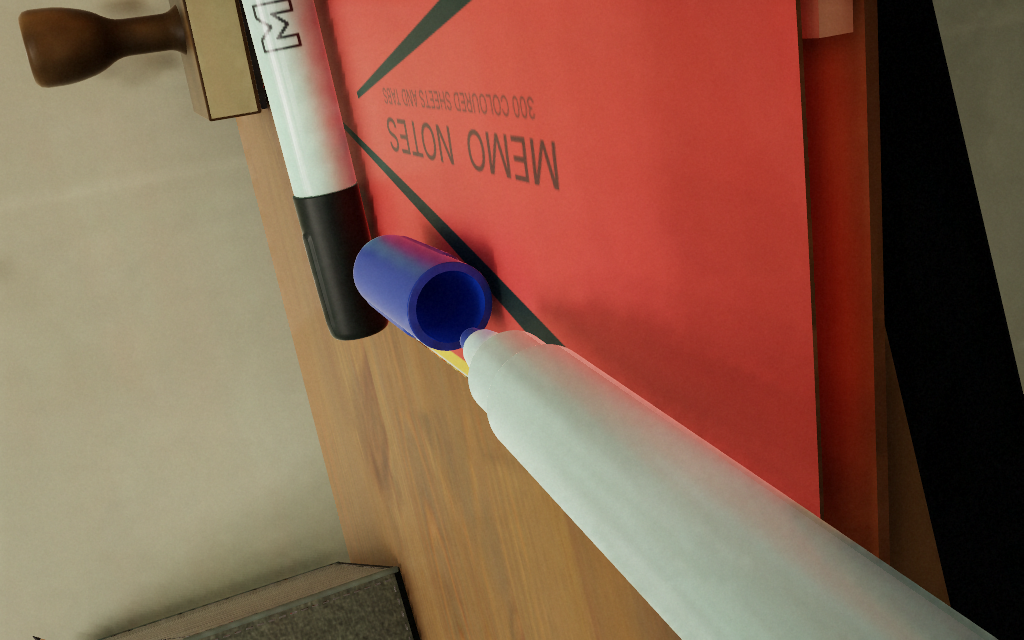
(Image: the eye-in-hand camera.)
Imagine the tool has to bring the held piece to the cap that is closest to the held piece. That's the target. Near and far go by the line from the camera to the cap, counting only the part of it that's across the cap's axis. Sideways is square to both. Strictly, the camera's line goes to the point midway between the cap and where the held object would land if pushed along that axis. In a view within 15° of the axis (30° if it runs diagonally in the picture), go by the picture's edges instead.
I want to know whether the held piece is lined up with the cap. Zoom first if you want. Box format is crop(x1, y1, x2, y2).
crop(330, 190, 560, 420)
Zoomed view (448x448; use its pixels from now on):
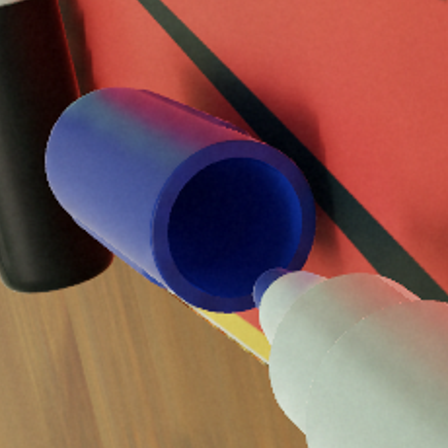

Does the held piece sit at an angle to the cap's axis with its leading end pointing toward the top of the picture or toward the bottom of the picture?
up

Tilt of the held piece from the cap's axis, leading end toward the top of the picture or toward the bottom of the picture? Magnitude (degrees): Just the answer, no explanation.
3.4° up

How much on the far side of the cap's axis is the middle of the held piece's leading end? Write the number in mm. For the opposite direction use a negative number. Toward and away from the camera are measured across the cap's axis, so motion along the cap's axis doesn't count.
-1.9

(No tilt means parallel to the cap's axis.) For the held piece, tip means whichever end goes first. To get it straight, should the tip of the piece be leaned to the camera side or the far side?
Lean it 3.4° to the camera side.

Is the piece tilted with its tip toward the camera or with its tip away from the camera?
It's tilted 3.4° with its tip away from the camera.

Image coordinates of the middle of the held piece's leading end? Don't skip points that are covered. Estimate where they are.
(273,289)

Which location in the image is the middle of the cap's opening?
(235,227)

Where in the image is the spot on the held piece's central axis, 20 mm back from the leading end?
(362,366)

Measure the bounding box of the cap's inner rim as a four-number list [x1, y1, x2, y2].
[168, 157, 301, 297]

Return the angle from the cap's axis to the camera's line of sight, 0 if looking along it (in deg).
24.9

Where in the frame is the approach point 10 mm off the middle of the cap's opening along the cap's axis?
(281,254)

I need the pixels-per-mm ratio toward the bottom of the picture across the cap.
11.8

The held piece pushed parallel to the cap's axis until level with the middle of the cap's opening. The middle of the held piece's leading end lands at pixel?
(202,244)

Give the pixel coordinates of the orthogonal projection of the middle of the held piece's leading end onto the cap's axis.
(309,270)
